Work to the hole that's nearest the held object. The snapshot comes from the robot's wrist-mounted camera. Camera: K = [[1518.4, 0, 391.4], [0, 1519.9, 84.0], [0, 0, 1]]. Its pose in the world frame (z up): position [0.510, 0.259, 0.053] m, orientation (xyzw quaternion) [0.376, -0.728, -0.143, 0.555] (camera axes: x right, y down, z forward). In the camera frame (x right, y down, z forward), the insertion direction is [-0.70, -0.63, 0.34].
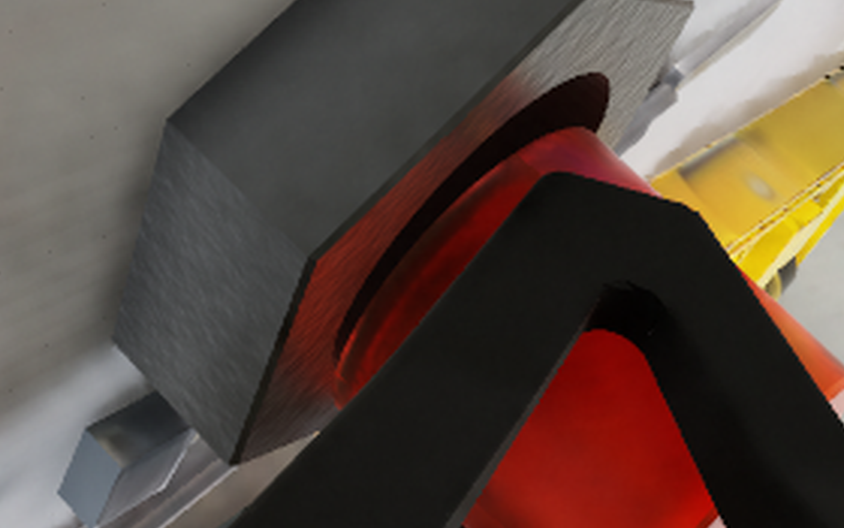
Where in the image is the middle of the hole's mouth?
[476, 227]
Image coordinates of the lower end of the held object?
[471, 275]
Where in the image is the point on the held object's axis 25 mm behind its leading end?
[667, 456]
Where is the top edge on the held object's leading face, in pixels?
[596, 137]
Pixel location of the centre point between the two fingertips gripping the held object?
[569, 334]
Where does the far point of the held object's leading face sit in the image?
[510, 308]
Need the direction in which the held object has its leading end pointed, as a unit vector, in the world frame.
[-0.08, -0.01, -1.00]
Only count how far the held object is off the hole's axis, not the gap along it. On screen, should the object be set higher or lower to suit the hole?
higher
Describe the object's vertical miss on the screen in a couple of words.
Too far down
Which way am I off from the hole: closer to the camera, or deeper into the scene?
Deeper into the scene.
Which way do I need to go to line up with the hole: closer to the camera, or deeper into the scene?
Closer to the camera.
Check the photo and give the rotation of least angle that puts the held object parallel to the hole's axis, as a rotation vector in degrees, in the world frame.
[0, -4, 0]
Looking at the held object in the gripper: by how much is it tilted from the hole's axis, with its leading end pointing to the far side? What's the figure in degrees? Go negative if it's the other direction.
4
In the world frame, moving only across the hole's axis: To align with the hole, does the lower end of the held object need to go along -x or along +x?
+x
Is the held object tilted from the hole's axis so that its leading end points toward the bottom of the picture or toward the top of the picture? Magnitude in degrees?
0°
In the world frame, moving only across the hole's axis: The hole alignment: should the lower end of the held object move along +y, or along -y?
-y
